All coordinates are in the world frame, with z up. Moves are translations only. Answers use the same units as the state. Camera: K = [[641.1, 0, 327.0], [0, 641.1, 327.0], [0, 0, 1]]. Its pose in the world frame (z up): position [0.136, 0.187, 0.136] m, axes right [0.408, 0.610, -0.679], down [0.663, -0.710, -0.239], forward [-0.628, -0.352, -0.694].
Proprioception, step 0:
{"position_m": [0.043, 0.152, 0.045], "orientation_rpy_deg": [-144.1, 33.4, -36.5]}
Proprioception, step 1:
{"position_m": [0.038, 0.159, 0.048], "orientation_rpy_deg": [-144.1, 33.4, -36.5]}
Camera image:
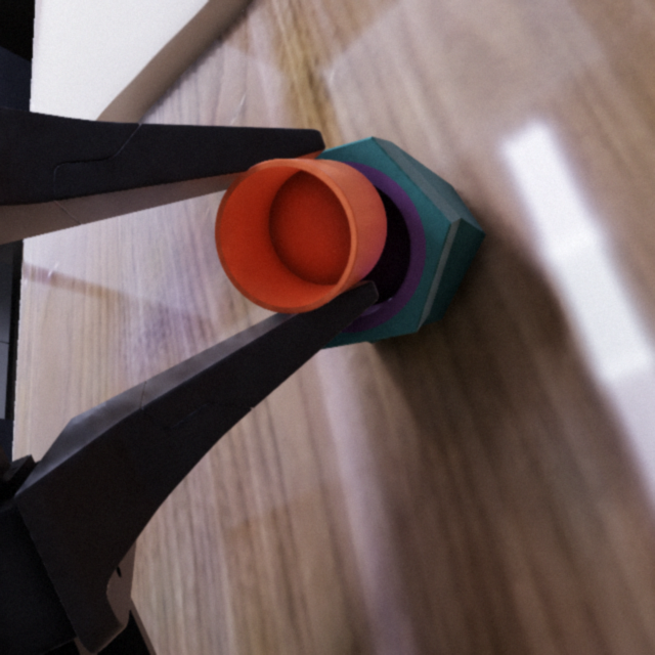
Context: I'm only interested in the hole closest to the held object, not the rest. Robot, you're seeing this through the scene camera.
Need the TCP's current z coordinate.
0.048
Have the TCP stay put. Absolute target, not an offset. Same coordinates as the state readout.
[0.038, 0.159, 0.048]
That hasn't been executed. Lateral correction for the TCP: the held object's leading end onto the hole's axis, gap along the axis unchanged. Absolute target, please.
[0.042, 0.157, 0.045]
